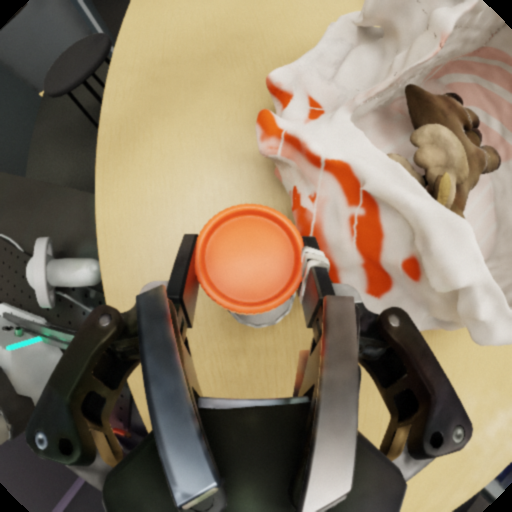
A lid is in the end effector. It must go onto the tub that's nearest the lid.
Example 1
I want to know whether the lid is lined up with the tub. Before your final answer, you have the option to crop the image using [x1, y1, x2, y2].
[110, 120, 360, 370]
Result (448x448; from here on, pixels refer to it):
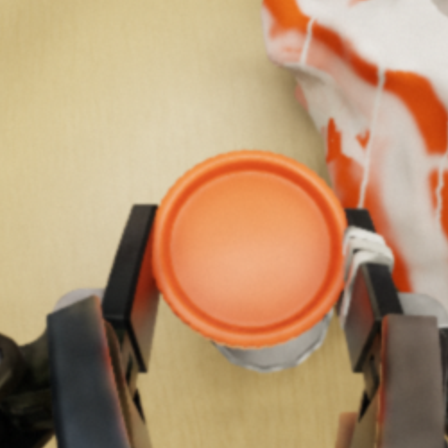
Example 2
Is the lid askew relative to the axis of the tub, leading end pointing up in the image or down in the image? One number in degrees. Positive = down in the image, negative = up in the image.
14
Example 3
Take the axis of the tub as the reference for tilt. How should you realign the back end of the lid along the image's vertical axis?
Tilt it down
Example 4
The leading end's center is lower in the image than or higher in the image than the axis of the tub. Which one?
Higher
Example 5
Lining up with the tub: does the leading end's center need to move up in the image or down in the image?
Down
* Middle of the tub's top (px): [267, 309]
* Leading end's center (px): [250, 251]
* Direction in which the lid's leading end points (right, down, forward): [-0.05, 0.25, 0.97]
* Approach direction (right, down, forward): [-0.02, 0.01, 1.00]
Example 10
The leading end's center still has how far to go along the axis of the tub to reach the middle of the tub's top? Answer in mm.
Can't tell exactly from nearly end-on: about 20 to 35 mm. A look from the side would help.
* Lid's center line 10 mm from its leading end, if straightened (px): [249, 251]
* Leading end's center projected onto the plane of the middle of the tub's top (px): [251, 250]
